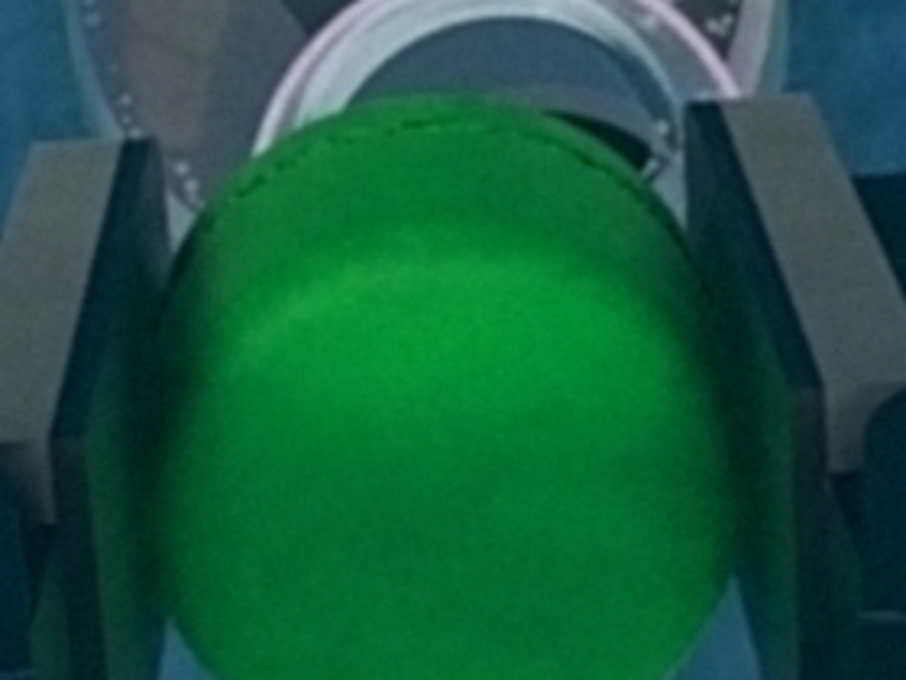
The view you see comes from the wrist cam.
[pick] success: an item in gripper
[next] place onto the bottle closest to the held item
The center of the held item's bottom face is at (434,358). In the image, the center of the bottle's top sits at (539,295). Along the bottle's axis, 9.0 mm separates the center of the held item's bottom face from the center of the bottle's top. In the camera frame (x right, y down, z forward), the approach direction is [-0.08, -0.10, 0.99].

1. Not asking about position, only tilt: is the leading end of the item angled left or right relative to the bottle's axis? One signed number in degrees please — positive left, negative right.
-5
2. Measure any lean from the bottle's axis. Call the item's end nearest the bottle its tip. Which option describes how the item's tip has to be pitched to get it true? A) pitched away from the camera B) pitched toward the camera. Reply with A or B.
A
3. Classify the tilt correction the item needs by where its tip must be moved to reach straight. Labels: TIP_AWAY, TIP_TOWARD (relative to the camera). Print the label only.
TIP_AWAY
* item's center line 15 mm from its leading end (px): (444,500)
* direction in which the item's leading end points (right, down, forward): [-0.03, -0.22, 0.97]
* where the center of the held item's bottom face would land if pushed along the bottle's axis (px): (421,303)
